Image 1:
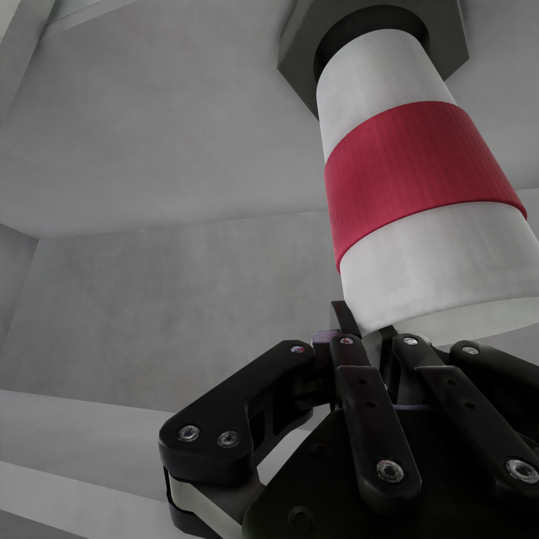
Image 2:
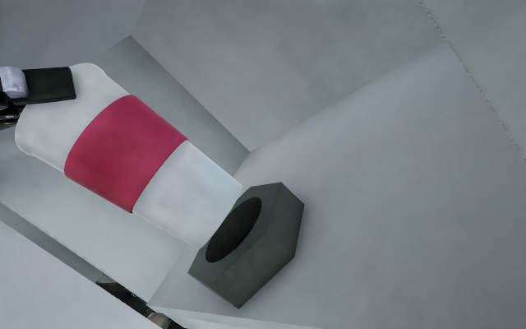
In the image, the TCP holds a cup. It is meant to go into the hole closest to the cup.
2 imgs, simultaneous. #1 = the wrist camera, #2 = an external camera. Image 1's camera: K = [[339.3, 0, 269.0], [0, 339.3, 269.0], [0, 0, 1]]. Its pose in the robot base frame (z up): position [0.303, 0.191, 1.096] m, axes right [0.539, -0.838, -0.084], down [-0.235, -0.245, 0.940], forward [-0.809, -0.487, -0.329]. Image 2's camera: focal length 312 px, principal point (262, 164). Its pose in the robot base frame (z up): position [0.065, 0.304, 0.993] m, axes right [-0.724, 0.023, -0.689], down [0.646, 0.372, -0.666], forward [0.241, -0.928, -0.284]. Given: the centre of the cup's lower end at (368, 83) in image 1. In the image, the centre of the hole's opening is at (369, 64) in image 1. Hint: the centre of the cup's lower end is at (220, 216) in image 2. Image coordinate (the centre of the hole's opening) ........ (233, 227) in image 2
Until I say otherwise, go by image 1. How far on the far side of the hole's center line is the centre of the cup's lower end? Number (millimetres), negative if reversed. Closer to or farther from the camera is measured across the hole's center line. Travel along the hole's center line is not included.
+1
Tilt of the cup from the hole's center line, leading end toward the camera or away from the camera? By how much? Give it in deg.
away, 1.6 degrees
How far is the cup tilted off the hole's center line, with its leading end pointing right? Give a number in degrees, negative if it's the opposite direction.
-11.9
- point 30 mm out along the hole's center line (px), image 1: (369, 99)
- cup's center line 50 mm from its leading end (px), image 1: (388, 143)
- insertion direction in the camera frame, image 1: [0.08, -0.94, 0.33]
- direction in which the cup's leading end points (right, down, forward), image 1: [-0.11, -0.91, 0.41]
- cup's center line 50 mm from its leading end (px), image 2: (174, 184)
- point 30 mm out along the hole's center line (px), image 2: (208, 207)
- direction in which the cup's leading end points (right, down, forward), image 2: [0.80, 0.58, 0.13]
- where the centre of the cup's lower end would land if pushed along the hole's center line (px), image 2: (233, 227)
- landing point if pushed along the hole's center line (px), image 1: (368, 65)
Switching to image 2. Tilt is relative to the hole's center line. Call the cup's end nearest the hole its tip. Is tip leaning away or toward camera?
toward
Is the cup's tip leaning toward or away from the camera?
It's leaning toward the camera.
